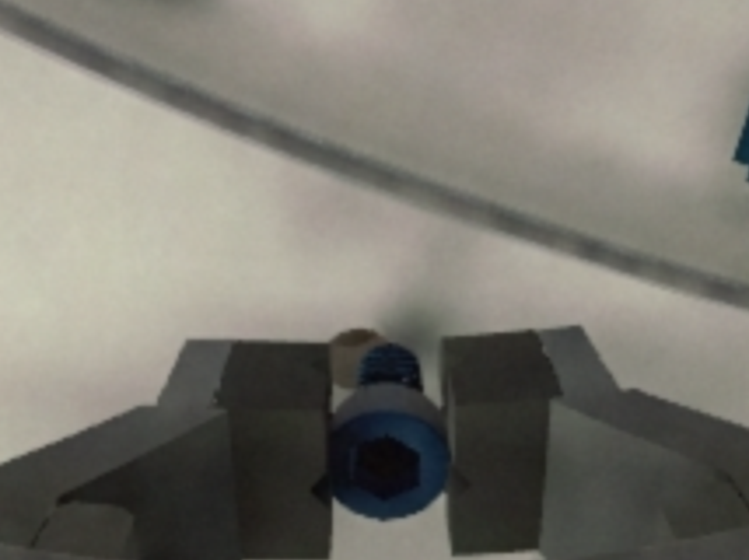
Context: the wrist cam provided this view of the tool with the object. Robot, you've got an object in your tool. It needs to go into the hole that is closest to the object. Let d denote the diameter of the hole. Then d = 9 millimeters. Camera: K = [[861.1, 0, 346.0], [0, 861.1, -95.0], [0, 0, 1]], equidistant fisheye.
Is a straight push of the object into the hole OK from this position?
No. Swing the object's tail end 6° right and 7° away from the camera, pivoting on its leading end. Move the object 4 mm left and 1 mm towards the camera. Then guide it straight in.
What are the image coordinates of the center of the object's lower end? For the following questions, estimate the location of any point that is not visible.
[389, 370]
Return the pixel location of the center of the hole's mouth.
[358, 360]
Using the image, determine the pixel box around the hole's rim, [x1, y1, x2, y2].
[323, 329, 393, 389]
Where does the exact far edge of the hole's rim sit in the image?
[365, 389]
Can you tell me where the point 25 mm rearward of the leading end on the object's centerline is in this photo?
[387, 454]
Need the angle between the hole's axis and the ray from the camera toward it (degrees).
26°
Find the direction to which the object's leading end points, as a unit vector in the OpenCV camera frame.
[0.06, 0.18, 0.98]
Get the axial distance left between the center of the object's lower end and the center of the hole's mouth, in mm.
3 mm
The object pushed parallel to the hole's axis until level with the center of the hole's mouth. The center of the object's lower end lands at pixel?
[386, 359]
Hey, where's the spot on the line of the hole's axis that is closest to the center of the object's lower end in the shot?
[360, 371]
